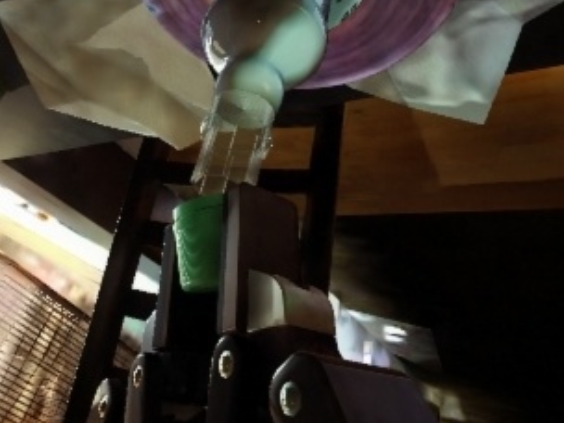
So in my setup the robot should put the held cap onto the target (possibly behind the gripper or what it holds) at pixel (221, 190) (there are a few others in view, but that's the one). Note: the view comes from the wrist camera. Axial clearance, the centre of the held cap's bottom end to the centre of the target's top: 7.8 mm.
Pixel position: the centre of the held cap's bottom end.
(214, 206)
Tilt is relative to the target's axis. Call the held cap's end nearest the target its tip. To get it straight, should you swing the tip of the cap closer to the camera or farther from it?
farther
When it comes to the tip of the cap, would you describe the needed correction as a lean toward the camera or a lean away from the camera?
Away
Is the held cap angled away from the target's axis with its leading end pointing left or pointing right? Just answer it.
left
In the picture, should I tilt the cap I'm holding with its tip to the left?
No
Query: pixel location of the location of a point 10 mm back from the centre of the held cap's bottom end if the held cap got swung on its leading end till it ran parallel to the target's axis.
(205, 237)
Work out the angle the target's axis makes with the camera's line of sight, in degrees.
64
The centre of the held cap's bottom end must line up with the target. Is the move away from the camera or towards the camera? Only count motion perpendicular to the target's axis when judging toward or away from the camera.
away
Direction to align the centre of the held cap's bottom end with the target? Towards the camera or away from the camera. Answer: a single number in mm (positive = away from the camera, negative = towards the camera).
+3.8
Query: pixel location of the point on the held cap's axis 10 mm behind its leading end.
(219, 239)
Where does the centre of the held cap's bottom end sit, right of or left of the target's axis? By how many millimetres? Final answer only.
0.7 mm left
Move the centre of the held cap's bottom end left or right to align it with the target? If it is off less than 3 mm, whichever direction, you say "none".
none
